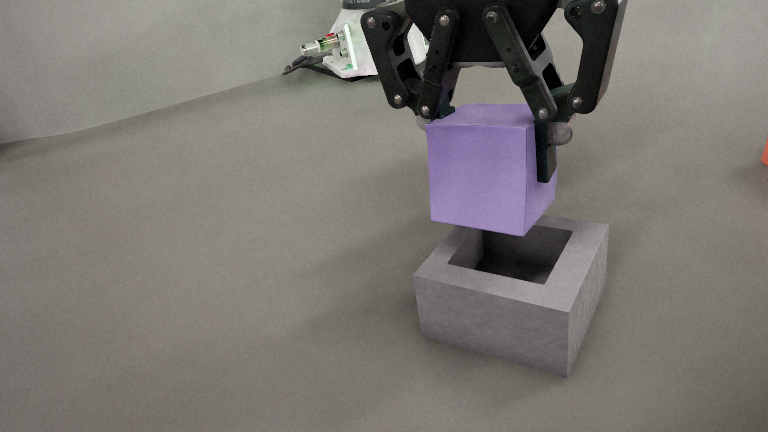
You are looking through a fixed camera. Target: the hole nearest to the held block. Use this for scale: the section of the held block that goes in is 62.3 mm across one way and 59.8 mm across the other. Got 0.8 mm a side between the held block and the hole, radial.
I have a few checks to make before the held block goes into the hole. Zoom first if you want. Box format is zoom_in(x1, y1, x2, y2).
zoom_in(300, 30, 610, 340)
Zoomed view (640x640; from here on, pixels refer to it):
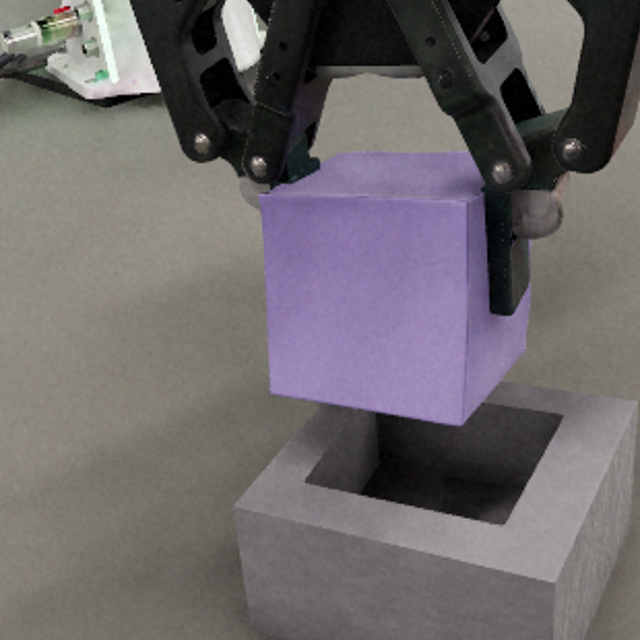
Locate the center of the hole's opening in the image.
[434, 448]
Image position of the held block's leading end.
[398, 373]
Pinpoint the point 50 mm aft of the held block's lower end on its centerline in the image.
[398, 215]
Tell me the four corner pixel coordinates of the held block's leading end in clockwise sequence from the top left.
[266, 394], [346, 329], [525, 353], [463, 428]
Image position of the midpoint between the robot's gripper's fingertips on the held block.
[404, 298]
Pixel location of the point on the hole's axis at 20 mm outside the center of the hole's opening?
[431, 393]
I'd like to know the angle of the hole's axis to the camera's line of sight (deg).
56.4°
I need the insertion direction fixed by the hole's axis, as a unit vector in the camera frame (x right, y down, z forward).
[0.15, 0.86, 0.49]
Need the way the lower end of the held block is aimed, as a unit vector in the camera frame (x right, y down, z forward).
[0.08, 0.92, 0.40]
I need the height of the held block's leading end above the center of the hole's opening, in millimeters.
22.8 mm
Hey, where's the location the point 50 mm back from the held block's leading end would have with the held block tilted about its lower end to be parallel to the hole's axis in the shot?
[389, 222]
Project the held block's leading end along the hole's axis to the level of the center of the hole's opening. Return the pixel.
[401, 435]
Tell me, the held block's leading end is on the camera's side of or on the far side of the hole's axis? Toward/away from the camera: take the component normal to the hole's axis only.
Far side
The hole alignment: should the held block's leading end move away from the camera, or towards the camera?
Towards
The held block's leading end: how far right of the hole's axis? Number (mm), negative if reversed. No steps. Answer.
-9.7
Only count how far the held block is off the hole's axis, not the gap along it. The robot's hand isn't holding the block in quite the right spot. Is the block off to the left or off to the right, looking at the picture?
It's off to the left.
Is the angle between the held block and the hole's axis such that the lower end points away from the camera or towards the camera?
Towards
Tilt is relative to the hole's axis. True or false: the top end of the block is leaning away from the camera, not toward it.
True
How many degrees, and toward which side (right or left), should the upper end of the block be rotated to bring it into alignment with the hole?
2.7° to the left
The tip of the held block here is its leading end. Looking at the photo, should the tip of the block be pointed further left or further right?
It should be pointed further right.
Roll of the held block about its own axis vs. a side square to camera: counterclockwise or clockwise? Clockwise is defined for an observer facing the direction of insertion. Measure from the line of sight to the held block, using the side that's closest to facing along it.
Clockwise
